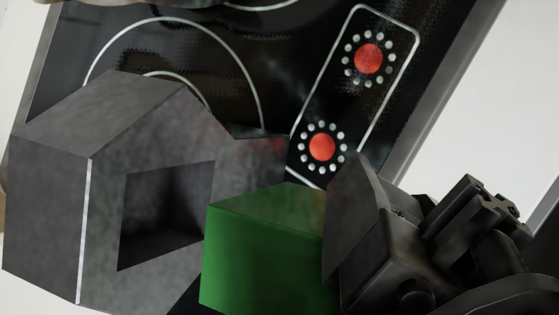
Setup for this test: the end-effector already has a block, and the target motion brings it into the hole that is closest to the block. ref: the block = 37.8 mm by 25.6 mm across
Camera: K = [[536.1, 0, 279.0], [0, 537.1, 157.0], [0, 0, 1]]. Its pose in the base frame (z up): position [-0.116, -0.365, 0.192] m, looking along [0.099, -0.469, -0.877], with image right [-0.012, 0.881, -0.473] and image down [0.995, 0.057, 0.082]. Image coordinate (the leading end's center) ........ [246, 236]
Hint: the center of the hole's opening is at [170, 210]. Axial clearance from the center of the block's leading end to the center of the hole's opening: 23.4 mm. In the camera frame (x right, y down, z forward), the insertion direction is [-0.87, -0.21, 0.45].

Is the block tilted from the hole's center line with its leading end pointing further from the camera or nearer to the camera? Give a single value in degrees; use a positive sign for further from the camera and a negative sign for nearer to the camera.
3.2

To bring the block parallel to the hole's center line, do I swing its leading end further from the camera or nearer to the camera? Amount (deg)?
Nearer, 3.2 degrees

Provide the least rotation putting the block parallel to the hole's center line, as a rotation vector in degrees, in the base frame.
[-3, 0, -2]

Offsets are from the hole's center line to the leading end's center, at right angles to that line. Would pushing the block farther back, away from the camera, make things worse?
Yes

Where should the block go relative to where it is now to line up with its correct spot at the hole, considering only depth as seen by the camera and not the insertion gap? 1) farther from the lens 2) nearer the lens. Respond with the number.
2

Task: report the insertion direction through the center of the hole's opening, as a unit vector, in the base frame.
[-0.16, -0.99, 0.00]

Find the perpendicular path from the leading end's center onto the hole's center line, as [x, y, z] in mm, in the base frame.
[-1.7, 0.3, 3.9]

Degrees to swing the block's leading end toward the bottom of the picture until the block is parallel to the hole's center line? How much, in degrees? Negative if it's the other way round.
-0.6

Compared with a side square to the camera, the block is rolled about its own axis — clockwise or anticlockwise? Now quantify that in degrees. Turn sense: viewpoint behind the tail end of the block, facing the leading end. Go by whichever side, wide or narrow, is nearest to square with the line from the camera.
Anticlockwise, 22.9 degrees

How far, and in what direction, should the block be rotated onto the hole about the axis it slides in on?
1.7 degrees clockwise

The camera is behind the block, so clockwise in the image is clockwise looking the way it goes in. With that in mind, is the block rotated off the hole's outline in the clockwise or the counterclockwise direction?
It's rotated off in the counterclockwise direction.

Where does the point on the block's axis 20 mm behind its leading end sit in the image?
[310, 257]

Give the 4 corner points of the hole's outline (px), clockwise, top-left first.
[126, 173], [215, 159], [205, 239], [116, 272]

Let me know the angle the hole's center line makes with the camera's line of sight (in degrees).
54.0 degrees

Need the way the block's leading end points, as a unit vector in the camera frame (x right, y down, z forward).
[-0.85, -0.19, 0.49]

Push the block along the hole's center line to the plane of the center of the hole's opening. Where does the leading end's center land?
[178, 213]

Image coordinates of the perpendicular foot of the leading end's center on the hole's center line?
[239, 233]

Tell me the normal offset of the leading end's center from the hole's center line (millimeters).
4.2 mm
